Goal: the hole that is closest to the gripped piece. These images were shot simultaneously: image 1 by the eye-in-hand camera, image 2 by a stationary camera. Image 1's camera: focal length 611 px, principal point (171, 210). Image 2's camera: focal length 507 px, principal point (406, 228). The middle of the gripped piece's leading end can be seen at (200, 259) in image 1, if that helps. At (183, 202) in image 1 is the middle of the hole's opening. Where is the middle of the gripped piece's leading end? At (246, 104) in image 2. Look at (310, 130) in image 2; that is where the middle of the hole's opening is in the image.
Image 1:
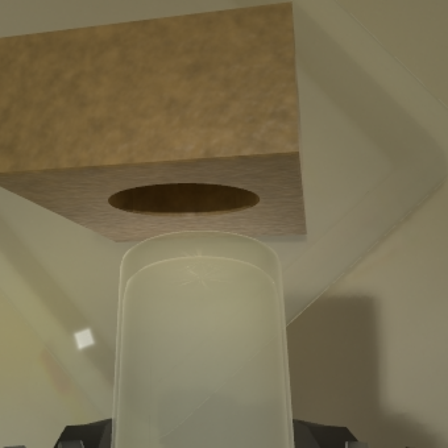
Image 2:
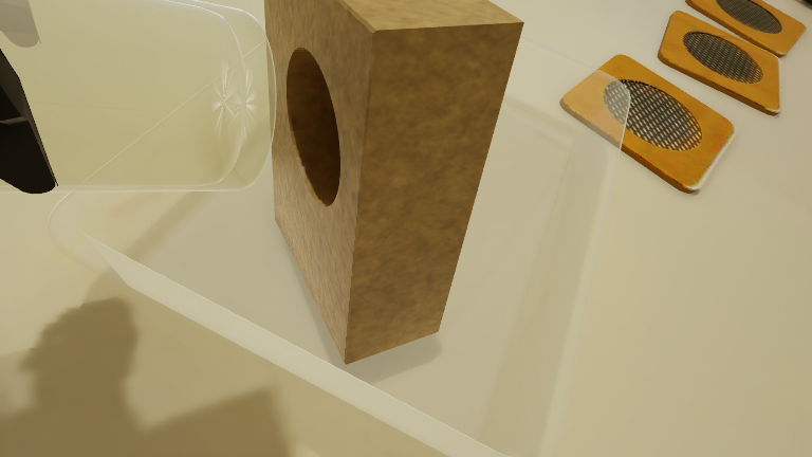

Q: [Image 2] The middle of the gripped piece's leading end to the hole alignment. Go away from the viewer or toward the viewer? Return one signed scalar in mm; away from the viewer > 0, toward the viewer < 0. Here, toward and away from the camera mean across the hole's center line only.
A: 20.1

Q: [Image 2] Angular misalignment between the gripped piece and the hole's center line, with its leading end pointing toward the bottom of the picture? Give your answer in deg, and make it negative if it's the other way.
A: 11

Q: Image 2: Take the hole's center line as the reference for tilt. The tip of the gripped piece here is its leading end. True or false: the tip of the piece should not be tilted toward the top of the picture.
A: False

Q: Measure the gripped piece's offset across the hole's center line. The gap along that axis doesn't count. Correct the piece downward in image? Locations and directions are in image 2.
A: Yes

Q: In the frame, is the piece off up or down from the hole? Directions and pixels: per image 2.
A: up

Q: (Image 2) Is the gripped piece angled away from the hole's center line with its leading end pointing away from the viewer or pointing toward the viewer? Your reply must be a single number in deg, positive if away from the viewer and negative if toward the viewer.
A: 9
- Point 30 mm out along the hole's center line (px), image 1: (184, 270)
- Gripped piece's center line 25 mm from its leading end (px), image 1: (200, 321)
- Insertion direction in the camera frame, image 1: [0.00, -0.98, 0.21]
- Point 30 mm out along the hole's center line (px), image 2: (238, 140)
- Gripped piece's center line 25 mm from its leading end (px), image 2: (172, 97)
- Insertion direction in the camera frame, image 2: [0.88, -0.22, 0.43]
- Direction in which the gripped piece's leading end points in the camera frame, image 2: [0.80, -0.05, 0.60]
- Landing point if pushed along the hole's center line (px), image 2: (320, 96)
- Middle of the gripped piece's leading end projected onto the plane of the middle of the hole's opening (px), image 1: (199, 189)
